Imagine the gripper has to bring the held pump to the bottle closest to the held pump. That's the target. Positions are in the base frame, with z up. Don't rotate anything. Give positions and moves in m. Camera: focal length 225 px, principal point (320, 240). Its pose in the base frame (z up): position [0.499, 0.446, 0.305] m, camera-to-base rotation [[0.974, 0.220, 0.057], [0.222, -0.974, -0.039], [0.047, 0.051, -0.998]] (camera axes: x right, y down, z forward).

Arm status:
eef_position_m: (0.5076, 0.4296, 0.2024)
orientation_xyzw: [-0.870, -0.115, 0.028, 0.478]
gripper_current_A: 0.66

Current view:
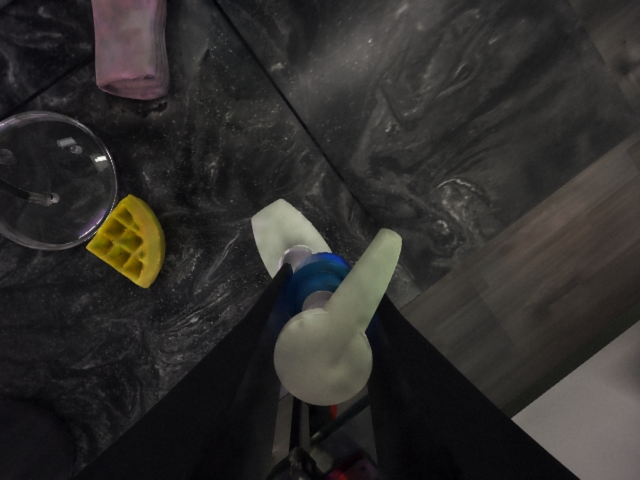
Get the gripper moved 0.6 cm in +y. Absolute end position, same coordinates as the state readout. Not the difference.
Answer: (0.5076, 0.4356, 0.2024)

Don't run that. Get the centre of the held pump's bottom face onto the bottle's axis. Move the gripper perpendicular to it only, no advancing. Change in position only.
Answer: (-0.0135, -0.0013, 0.0000)
